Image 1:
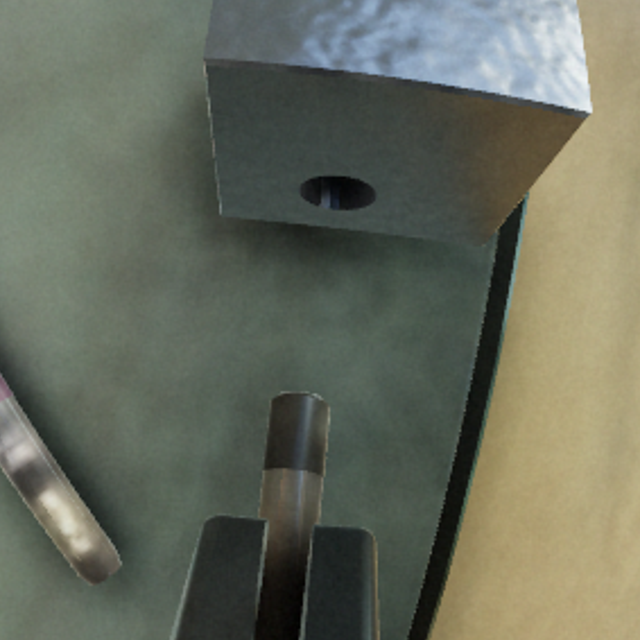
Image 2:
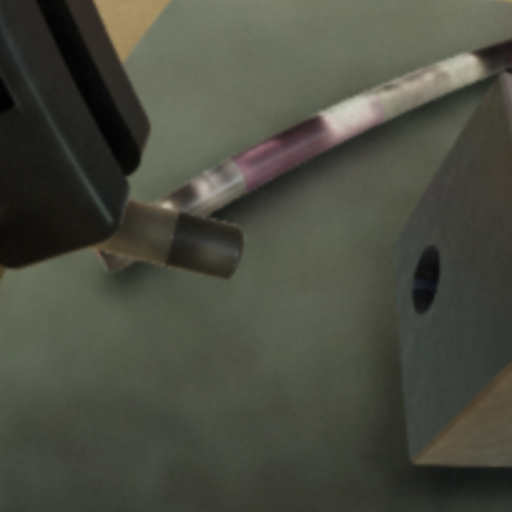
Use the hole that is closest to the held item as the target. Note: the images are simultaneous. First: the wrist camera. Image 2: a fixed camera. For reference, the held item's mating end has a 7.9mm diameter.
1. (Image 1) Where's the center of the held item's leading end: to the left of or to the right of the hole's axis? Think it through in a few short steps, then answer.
Leading end at (300, 397), hole at (337, 193)
Gap along the axis ≈ 27.5 mm
Pushed straight in, it lands at (318, 204)
Its miss has a component of 18.8 px left
Scale that way ≈ 7.25 px/mm
Offset = 18.8 / 7.25 = 2.6 mm
So: Left
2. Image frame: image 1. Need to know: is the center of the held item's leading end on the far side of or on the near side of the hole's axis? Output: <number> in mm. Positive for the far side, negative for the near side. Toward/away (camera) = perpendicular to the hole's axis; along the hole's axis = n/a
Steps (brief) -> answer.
Image 1: leading end at (300, 397), hole at (337, 193)
Image 2: leading end at (239, 254), hole at (425, 279)
Let g be the gap along the axis, d the offset away from image 1's camera, and s the offset to the right in image 1
s ≈ -2.6 mm
In image 1 it looks 26.6 mm out along the axis: 0.9 g + 0.44 d + 0.01 s = 26.6
In image 2 it looks 0.9 mm across the axis (down is positive): 0.67 d + 0.74 s = 0.9
Solving: g = 27.5 mm, d = 4.2 mm
So: 4.2
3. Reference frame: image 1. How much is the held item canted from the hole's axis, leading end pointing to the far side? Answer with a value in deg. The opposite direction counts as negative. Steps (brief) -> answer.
If it were straight, the held item would be seen about 81° from end-on
It's seen about 73° from end-on
Its back end leans 81 - 73 = 8° to the near side, so its leading end points to the far side
So: 8
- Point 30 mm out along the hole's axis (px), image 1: (319, 413)
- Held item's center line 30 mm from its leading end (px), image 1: (276, 630)
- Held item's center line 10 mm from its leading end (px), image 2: (174, 238)
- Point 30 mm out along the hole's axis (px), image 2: (224, 245)
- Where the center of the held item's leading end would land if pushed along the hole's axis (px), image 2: (413, 283)
